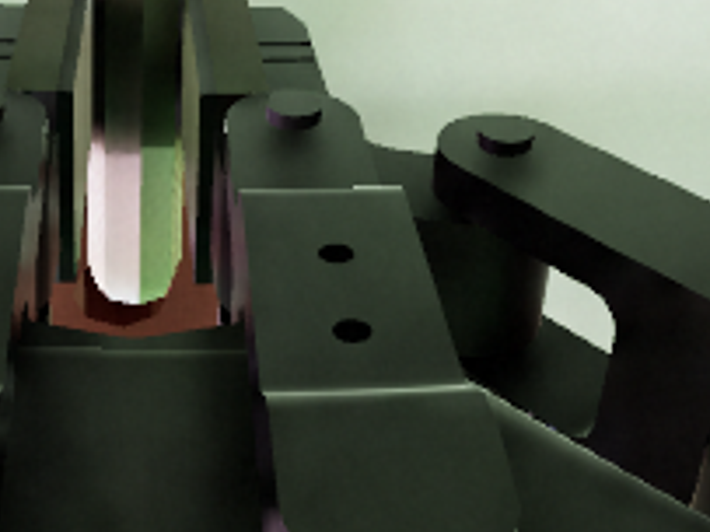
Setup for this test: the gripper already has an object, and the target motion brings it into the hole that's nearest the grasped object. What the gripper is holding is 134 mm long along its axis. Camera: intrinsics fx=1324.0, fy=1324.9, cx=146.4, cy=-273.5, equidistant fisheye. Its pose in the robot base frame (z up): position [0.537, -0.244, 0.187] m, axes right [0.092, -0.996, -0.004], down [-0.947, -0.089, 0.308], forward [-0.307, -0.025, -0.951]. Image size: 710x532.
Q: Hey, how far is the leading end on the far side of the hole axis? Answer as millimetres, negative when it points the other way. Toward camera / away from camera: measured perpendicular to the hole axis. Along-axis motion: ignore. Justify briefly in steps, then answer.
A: Leading end at (134, 281), hole at (119, 292)
Gap along the axis ≈ 8.3 mm
Pushed straight in, it lands at (134, 326)
Its miss has a component of 33.6 px towards the camera
Scale that way ≈ 4.9 px/mm
Offset = 33.6 / 4.9 = 6.9 mm
=> -6.9

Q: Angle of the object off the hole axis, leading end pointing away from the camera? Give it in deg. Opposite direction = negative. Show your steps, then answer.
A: Leading end at (134, 281)
30 mm back along its center line: (135, 76)
If it were straight, that would be at (134, 93)
The difference has a component of 18.9 px away from the camera
At about 4.56 px/mm, that's 18.9 / 4.56 = 4.1 mm
Its rear end leans asin(4.1 / 30) = 8° that way, so its leading end points towards the camera
=> -8

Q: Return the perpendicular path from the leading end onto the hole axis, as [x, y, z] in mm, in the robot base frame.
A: [-0.2, 2.1, -6.8]

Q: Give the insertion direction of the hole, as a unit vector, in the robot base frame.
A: [-1.00, -0.09, 0.00]

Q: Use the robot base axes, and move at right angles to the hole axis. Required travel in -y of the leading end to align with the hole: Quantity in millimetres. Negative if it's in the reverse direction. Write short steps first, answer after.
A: Move right ≈ -1.9 mm, along [0.09, -1.00, -0.02]
Move away from the camera ≈ 6.9 mm, along [0.00, 0.02, -1.00]
y: -1.9 × -1.0 + 6.9 × 0.02 = 2.0 mm
=> -2.0

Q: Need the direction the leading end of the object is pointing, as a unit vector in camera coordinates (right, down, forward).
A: [-0.01, 0.98, 0.17]

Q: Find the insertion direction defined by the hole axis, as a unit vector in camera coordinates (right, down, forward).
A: [-0.01, 0.95, 0.31]

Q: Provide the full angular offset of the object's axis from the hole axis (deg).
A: 8 deg
